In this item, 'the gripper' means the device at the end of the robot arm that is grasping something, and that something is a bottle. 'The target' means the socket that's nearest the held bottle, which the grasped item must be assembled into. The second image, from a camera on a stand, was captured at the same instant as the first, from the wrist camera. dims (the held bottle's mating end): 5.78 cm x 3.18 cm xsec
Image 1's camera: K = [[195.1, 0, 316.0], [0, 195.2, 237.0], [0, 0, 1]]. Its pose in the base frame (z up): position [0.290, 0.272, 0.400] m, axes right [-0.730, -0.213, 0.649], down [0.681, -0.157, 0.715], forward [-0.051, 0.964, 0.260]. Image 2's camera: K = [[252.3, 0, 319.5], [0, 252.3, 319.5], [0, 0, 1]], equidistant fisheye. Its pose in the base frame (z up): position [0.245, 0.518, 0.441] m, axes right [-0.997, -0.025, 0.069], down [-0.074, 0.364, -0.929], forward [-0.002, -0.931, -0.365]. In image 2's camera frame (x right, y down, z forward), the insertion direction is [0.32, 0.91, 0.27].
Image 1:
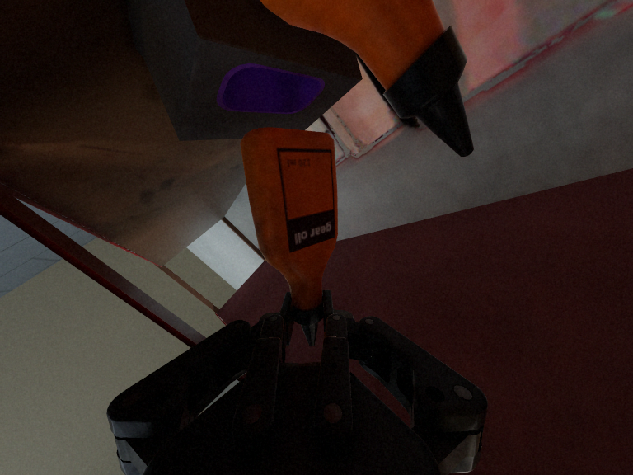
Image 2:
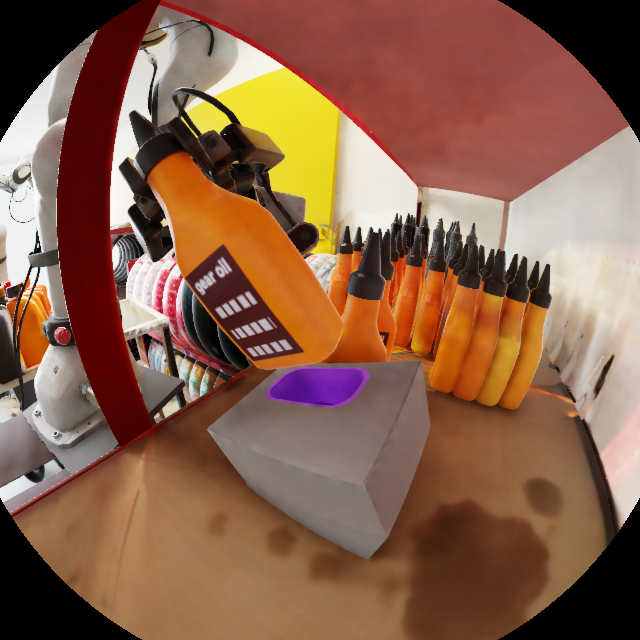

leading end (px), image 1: (289, 135)
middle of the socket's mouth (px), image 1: (275, 94)
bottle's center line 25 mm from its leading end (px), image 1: (294, 178)
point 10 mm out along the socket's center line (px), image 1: (281, 112)
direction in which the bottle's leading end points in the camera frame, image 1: [-0.08, -0.95, -0.30]
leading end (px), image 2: (300, 349)
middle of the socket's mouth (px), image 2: (313, 384)
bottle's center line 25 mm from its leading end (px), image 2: (272, 314)
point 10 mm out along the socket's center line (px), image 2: (307, 369)
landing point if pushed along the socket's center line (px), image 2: (314, 384)
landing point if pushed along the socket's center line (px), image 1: (275, 94)
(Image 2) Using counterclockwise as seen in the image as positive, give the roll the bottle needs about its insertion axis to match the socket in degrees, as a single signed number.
-3
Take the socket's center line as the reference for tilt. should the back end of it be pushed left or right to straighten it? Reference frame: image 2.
right
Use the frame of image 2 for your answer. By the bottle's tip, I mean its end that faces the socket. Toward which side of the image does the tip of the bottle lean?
Right
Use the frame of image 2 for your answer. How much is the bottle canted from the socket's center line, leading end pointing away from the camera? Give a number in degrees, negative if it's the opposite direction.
7
